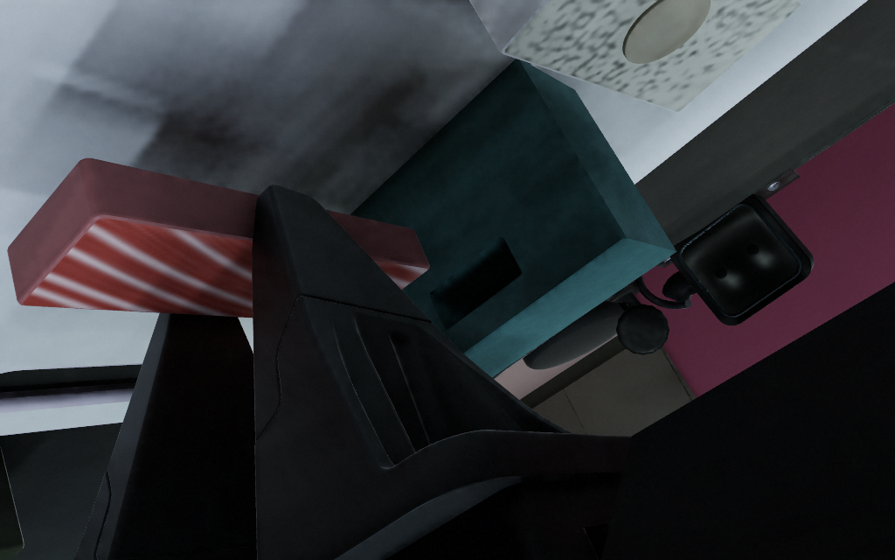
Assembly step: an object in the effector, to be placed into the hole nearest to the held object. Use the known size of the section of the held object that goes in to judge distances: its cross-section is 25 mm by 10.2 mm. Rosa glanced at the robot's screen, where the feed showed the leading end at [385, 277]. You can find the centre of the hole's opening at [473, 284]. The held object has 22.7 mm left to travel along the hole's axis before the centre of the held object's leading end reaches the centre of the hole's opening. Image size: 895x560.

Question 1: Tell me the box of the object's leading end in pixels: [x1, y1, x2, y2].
[342, 228, 433, 324]
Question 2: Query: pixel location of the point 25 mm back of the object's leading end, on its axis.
[303, 266]
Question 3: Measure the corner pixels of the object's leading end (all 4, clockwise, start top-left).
[342, 286], [416, 228], [433, 267], [356, 324]
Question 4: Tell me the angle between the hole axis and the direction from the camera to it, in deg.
35
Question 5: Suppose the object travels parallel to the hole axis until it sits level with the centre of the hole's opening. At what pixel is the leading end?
[446, 284]
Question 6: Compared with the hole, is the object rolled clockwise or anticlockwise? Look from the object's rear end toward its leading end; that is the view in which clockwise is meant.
clockwise
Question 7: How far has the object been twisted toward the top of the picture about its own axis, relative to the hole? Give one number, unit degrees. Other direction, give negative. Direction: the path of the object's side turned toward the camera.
-2
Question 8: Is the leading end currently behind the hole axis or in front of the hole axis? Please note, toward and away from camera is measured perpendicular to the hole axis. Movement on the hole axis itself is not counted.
behind
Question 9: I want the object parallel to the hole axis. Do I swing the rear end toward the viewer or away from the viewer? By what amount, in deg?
1° away
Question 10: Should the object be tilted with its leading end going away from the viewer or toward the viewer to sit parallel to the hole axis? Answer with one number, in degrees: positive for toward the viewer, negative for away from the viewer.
1
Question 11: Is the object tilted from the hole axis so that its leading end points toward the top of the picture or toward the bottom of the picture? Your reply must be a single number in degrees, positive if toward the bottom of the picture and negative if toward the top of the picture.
1
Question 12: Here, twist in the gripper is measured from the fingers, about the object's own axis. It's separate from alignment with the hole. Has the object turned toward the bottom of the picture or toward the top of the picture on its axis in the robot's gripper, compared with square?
down
